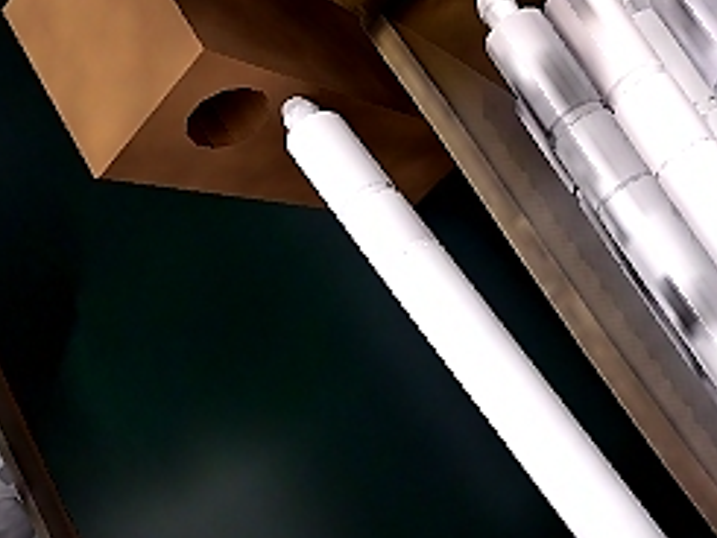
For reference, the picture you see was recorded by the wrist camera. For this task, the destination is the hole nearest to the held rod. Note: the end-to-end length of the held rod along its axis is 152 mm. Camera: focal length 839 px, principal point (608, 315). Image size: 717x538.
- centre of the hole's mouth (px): (229, 118)
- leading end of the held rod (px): (295, 108)
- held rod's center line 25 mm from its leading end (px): (361, 195)
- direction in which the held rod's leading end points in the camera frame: [-0.61, -0.72, 0.34]
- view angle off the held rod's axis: 47°
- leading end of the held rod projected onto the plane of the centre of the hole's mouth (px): (290, 101)
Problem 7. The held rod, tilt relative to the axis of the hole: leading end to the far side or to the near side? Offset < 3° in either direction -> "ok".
far side
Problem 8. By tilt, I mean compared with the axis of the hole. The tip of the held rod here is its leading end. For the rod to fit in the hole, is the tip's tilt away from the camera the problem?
Yes
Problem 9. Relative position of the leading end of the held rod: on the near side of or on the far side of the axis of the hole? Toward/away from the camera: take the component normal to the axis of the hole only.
far side
